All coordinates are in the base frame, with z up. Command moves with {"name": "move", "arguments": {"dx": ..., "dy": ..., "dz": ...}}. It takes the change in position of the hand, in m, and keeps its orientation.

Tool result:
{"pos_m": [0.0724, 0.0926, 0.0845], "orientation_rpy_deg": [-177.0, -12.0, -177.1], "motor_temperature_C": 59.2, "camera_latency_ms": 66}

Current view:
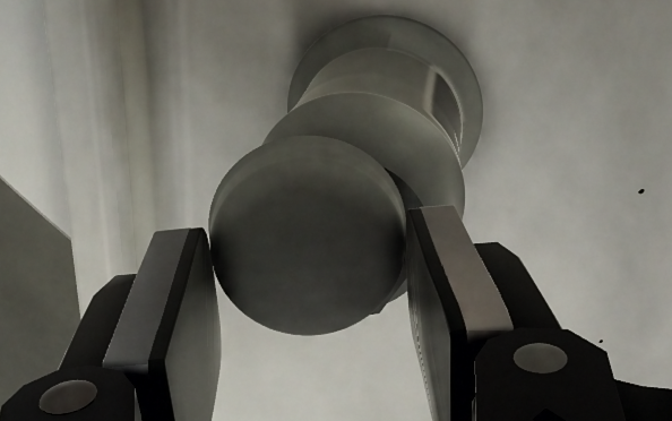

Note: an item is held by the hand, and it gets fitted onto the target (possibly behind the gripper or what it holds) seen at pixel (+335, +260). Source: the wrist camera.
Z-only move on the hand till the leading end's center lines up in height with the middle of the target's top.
{"name": "move", "arguments": {"dx": 0.0000, "dy": 0.0000, "dz": -0.0061}}
